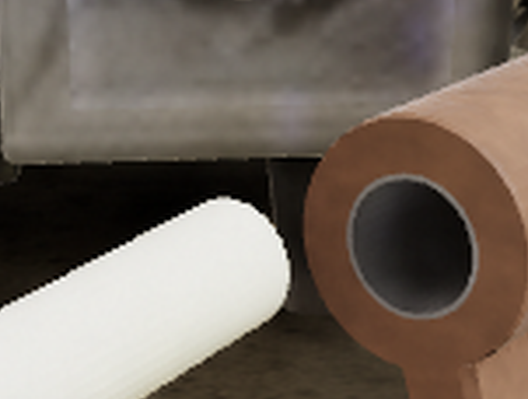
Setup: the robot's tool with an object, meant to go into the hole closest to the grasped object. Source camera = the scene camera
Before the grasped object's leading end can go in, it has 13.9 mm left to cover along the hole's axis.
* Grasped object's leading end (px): [248, 253]
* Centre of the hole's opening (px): [410, 247]
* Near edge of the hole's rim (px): [465, 222]
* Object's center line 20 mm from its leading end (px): [74, 352]
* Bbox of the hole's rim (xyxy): [352, 179, 472, 314]
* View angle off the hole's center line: 36°
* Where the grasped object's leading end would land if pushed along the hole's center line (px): [348, 207]
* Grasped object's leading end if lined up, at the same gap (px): [313, 298]

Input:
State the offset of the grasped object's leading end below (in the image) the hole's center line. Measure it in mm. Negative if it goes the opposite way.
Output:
-5

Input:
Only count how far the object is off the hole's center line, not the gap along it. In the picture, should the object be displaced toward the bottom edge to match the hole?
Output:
Yes

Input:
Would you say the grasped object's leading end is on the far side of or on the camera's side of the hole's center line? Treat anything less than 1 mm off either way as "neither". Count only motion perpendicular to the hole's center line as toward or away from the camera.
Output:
Far side

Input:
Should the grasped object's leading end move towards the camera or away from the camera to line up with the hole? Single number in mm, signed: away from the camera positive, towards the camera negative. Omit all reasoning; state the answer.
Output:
-4

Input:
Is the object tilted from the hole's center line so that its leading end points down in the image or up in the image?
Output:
Up

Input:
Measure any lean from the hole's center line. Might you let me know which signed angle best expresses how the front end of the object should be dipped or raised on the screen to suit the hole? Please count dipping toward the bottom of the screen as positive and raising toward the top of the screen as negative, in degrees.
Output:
+3°
